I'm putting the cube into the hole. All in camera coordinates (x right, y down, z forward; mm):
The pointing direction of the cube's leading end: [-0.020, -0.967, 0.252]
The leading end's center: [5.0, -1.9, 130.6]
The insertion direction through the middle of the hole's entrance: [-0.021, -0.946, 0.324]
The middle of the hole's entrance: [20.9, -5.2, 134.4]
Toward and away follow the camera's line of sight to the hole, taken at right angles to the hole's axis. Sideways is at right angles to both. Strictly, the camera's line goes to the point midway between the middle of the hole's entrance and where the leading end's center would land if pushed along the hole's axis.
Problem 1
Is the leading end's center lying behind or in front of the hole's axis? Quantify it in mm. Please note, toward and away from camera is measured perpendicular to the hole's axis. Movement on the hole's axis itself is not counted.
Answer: in front, 4.3 mm
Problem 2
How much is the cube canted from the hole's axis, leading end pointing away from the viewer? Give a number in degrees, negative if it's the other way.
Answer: -4
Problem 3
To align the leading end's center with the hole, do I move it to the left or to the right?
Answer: right
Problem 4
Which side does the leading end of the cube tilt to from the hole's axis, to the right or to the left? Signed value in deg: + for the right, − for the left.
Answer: 0
